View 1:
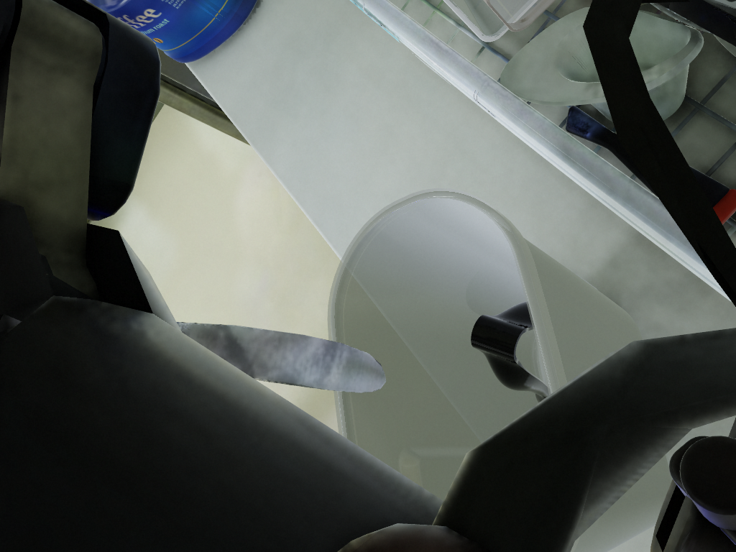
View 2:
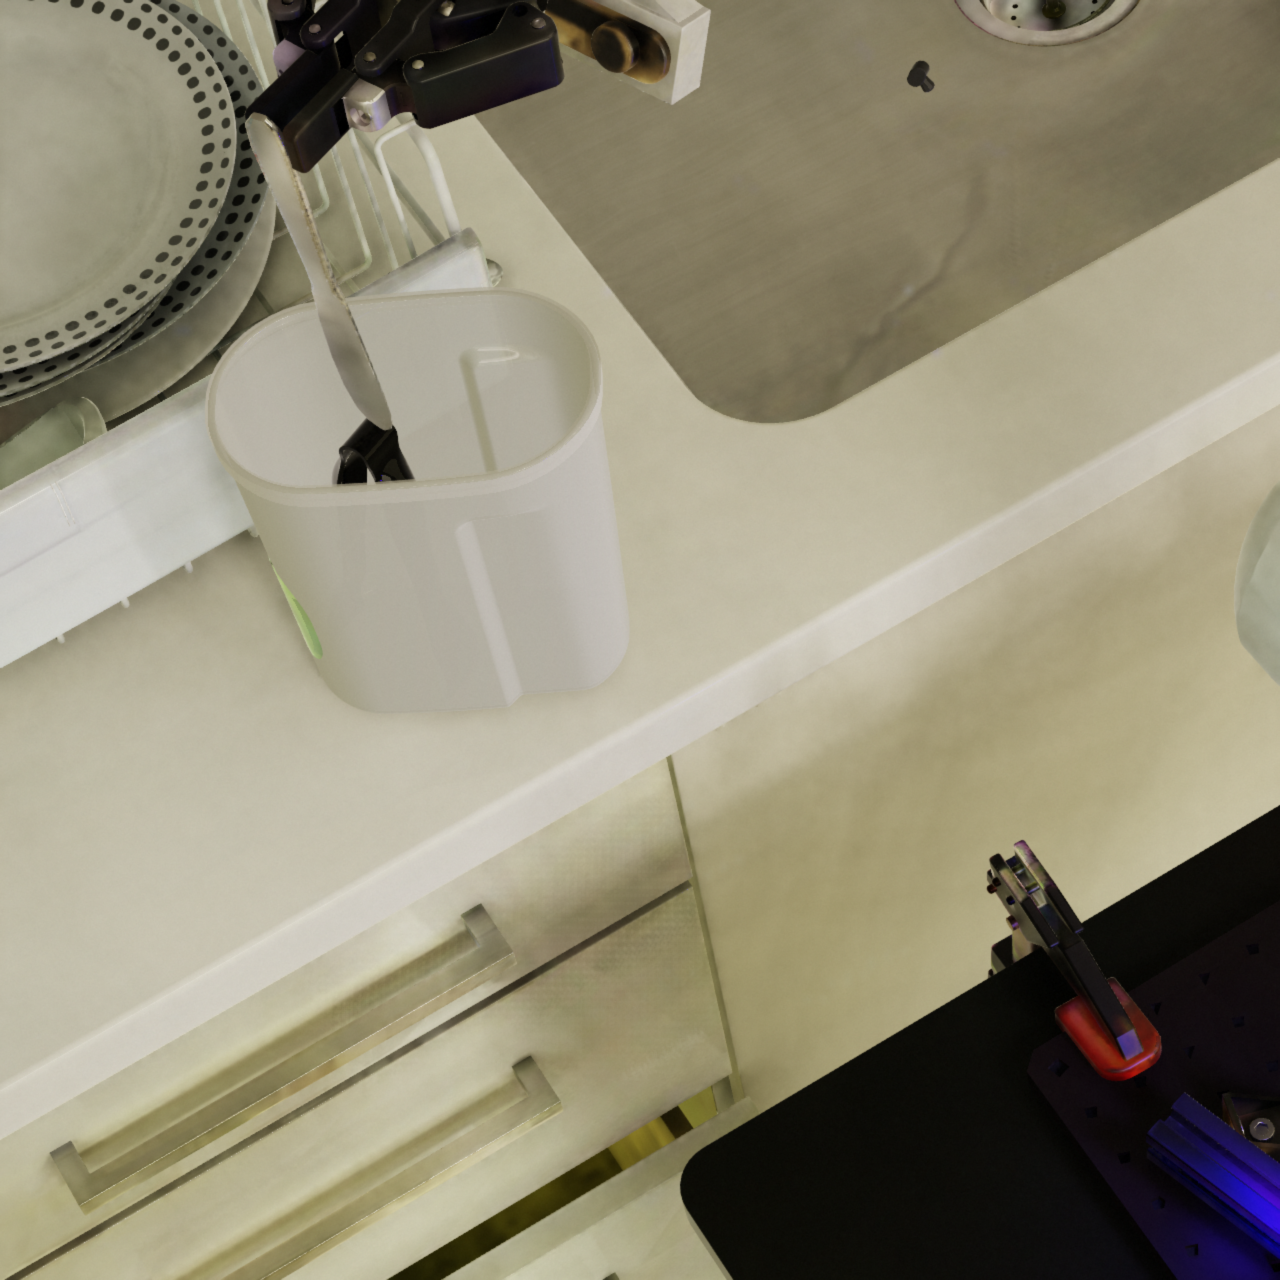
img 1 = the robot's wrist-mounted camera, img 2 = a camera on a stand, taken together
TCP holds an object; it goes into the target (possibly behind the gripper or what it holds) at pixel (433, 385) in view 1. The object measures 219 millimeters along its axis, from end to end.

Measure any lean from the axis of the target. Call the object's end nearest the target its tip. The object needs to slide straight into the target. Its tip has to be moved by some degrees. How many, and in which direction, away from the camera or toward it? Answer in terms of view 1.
5 degrees, away from the camera.

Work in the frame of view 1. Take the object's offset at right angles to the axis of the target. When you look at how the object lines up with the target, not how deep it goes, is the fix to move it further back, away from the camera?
No
